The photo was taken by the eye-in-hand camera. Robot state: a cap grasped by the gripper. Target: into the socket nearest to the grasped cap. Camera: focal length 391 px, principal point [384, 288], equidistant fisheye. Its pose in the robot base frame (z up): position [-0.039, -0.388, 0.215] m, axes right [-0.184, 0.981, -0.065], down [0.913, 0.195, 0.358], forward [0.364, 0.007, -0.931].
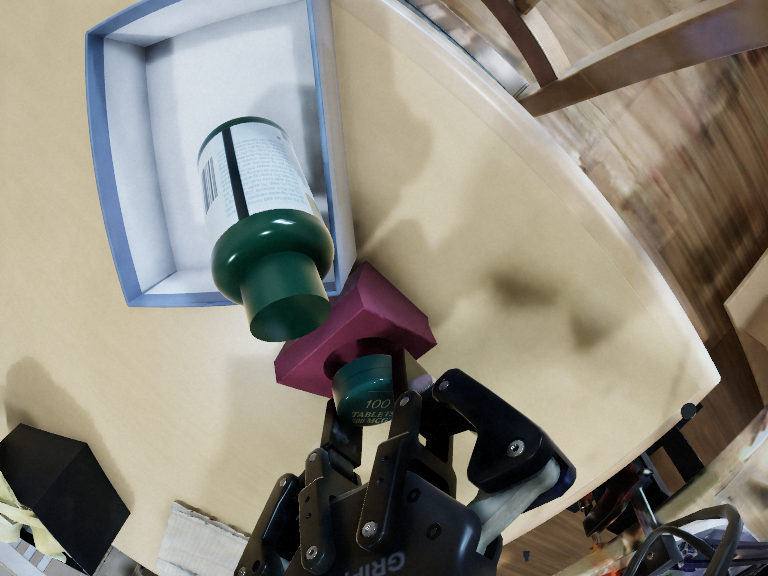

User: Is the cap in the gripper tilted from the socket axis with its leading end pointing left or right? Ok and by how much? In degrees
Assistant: left, 1°

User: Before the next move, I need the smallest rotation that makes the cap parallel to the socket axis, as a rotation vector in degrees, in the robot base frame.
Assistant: [-1, 5, -2]

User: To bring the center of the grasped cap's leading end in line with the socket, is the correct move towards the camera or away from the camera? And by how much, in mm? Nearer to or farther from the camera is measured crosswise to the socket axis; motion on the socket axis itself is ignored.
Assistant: 0 mm

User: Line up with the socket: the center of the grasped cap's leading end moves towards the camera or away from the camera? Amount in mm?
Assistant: 0 mm

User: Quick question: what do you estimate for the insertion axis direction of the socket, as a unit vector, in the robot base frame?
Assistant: [-0.33, -0.40, -0.86]

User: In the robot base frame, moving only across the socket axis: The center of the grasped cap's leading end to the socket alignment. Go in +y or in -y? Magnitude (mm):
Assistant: -y, 1 mm

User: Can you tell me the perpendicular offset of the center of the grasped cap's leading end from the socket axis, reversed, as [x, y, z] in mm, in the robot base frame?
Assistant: [0.5, -0.6, 0.1]

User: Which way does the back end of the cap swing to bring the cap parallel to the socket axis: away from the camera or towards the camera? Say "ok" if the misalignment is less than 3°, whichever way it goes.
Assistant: away
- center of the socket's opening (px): [362, 362]
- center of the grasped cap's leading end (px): [368, 378]
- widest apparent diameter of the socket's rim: 79 px
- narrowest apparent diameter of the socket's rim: 43 px
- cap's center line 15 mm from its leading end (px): [376, 402]
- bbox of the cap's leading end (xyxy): [331, 353, 404, 401]
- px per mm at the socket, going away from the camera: 1.0
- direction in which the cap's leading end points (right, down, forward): [-0.28, -0.62, 0.74]
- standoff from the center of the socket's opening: 11 mm
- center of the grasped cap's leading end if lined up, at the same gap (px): [367, 379]
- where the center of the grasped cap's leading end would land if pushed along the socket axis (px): [363, 361]
